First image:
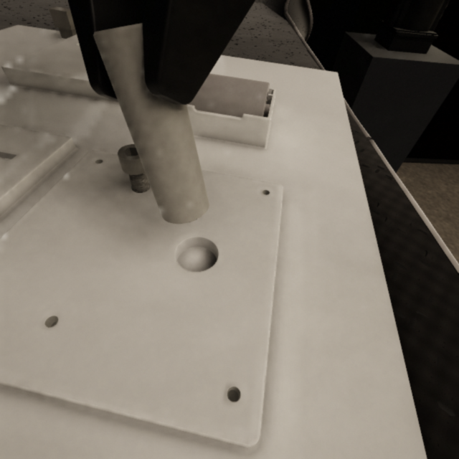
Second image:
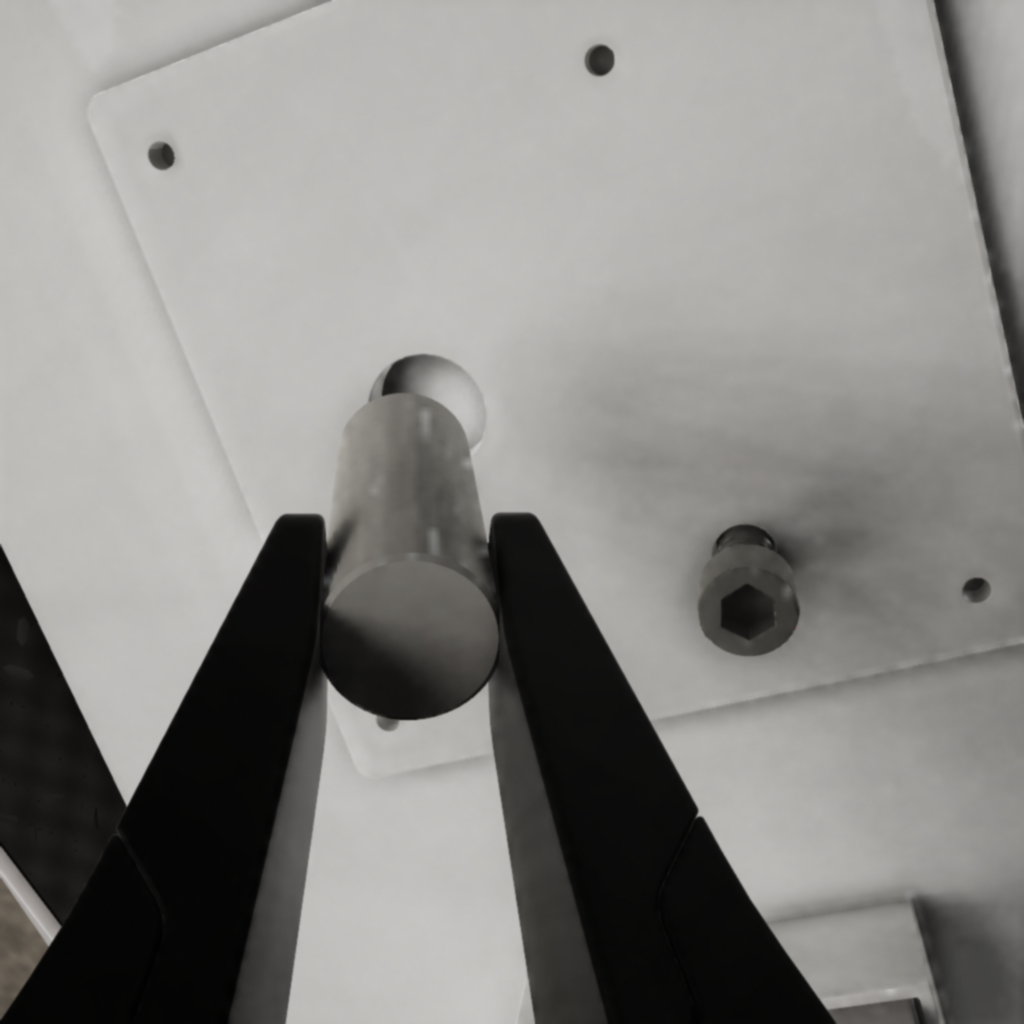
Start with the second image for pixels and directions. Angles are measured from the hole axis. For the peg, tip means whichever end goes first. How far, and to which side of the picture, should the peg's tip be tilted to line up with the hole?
15° to the right

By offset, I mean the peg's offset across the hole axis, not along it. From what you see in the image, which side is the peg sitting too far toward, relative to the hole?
The right

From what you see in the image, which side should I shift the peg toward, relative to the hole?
The left

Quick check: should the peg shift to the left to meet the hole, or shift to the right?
It should shift to the left.

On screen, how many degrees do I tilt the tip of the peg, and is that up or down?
2°, down

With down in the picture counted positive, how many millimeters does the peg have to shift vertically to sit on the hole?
1.5 mm

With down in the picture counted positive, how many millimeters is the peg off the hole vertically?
-1.5 mm
